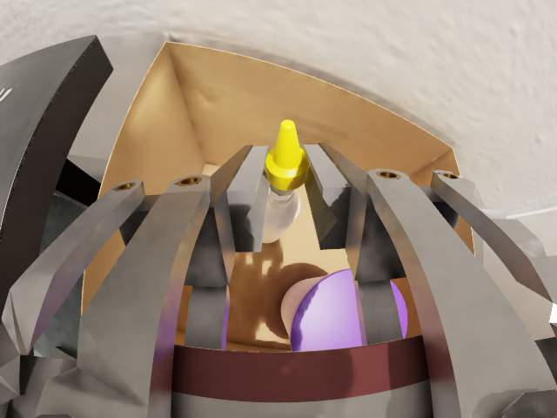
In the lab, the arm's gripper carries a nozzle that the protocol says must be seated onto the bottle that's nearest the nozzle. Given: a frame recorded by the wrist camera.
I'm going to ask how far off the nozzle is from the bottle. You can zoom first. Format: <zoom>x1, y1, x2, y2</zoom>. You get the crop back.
<zoom>230, 100, 340, 210</zoom>
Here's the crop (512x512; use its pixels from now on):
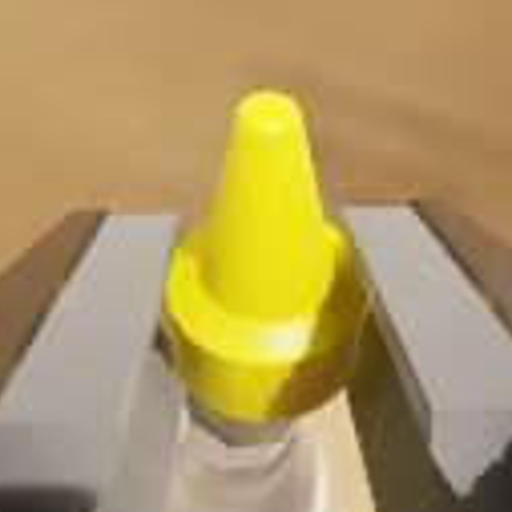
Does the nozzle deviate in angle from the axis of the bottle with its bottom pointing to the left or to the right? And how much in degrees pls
right, 11 degrees
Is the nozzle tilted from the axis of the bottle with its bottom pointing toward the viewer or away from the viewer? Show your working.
Bottom at (264, 345)
30 mm back along its center line: (268, 142)
If it were straight, that would be at (319, 201)
The difference has a component of 42.7 px away from the viewer
At about 9.85 px/mm, that's 42.7 / 9.85 = 4.3 mm
Its upper end leans asin(4.3 / 30) = 8° that way, so its bottom points toward the viewer
=> toward
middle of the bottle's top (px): (244, 388)
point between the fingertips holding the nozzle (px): (262, 299)
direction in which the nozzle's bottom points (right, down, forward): [0.02, 0.45, 0.89]
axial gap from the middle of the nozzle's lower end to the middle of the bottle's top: 13.9 mm
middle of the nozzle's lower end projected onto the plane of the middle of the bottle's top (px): (247, 391)
